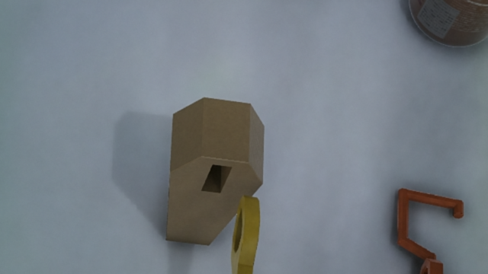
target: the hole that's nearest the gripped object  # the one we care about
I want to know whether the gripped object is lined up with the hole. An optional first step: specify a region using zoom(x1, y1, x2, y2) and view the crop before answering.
zoom(190, 130, 330, 270)
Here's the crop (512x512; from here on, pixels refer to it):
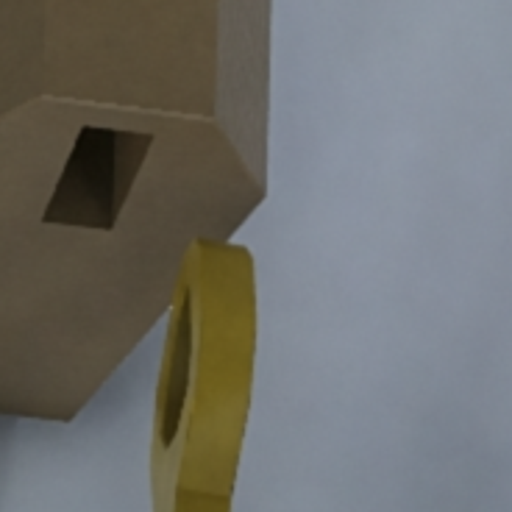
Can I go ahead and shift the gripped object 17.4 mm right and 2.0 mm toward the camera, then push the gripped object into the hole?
No. That move goes the wrong way. Swing the gripped object's back end 3° right, pivoting on its leading end. Move the gripped object 17.4 mm left and 2.0 mm toward the camera. Then guide it straight in.
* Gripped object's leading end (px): [215, 250]
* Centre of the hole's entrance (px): [97, 178]
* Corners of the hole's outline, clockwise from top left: [82, 125], [155, 134], [111, 230], [40, 221]
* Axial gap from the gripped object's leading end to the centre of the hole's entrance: 9.8 mm
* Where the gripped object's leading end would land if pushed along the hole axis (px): [217, 189]
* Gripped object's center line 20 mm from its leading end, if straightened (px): [212, 375]
